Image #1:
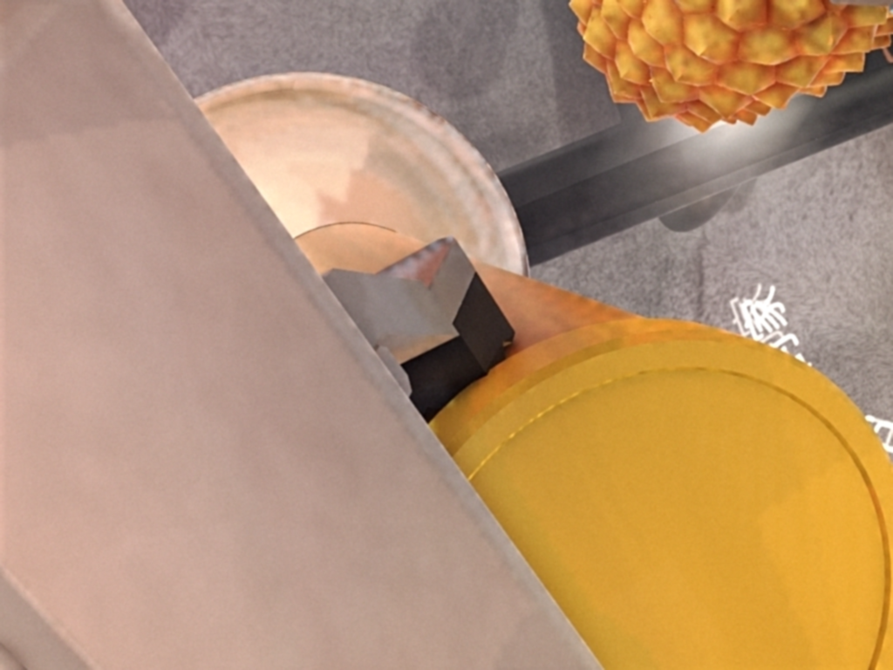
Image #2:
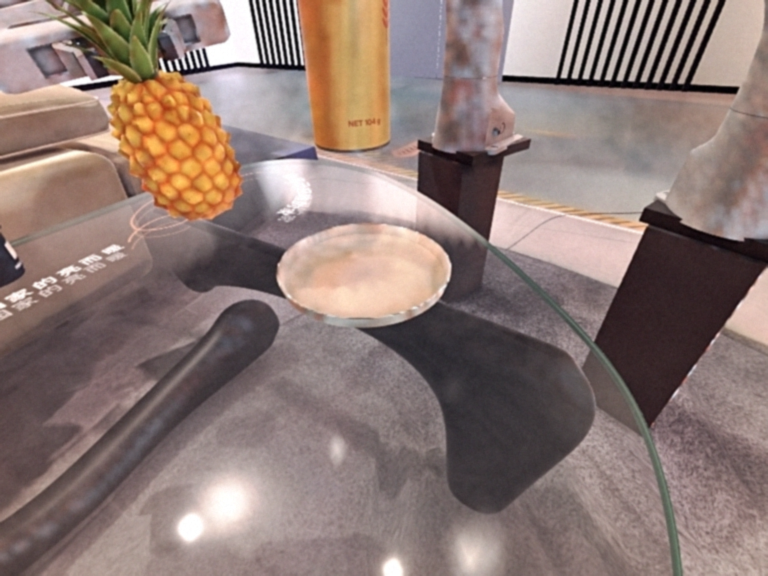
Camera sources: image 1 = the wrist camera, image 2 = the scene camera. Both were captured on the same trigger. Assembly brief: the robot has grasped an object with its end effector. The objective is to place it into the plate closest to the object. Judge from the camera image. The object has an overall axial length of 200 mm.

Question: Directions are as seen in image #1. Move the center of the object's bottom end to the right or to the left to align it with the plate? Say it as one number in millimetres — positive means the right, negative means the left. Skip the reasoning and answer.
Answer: 8.9

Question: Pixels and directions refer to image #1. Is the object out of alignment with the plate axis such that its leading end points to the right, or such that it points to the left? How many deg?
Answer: 0°

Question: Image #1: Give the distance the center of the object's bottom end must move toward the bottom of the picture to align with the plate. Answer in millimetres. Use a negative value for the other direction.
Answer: 11.0

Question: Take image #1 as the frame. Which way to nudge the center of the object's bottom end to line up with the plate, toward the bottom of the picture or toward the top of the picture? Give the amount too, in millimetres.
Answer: Down, 11.0 mm
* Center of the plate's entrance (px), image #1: (314, 303)
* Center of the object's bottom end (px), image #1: (349, 334)
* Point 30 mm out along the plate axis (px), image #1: (325, 314)
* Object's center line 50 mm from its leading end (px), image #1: (385, 368)
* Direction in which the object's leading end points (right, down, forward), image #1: [-0.27, -0.17, 0.95]
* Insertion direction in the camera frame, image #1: [-0.27, -0.17, 0.95]
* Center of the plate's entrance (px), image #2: (363, 262)
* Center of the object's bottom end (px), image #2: (352, 142)
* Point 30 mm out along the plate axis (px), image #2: (362, 239)
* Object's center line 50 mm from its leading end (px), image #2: (348, 79)
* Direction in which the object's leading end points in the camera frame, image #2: [0.02, 0.81, 0.59]
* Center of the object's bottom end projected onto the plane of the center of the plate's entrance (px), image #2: (360, 269)
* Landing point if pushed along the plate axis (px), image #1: (293, 279)

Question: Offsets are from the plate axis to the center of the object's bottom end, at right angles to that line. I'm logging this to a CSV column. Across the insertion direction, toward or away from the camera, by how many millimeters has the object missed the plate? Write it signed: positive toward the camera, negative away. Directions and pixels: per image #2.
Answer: 13.6

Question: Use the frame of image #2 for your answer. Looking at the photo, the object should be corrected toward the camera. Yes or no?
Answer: No
